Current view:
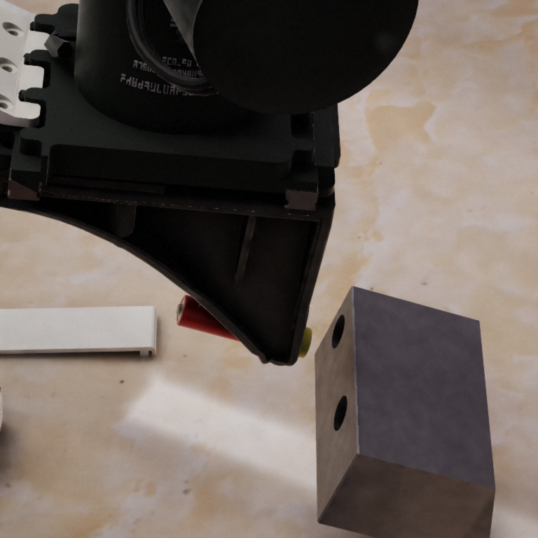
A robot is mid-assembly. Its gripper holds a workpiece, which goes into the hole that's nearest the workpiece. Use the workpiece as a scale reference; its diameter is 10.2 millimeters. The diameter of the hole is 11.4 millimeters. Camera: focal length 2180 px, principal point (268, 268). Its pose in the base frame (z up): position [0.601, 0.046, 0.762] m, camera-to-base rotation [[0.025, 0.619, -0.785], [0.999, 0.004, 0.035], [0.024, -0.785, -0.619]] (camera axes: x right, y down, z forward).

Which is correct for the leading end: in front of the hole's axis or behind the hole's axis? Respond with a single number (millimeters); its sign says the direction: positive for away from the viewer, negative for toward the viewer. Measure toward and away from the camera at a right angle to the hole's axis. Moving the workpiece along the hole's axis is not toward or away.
-3

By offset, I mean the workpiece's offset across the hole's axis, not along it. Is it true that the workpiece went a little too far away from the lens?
No

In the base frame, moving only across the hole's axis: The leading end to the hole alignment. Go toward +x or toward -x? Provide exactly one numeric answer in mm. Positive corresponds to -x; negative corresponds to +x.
6

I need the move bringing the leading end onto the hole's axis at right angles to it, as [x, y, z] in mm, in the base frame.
[-6.5, 0.9, 2.8]

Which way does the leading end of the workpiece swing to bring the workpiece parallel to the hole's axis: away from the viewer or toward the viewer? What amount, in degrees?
0°

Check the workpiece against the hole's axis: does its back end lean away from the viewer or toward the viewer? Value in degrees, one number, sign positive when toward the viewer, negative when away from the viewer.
0

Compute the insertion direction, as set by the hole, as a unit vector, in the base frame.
[0.00, 0.95, -0.32]
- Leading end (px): (307, 343)
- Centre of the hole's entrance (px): (338, 331)
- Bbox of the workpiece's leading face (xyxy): [302, 328, 313, 358]
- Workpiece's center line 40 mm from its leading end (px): (190, 312)
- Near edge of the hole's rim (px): (342, 332)
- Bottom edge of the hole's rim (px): (333, 348)
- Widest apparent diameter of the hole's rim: 35 px
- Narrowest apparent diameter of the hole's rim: 9 px
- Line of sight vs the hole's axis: 74°
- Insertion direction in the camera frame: [0.94, 0.26, 0.23]
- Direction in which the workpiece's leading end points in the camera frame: [0.94, 0.26, 0.23]
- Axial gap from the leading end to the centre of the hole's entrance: 10 mm
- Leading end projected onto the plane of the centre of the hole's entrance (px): (335, 350)
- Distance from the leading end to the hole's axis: 7 mm
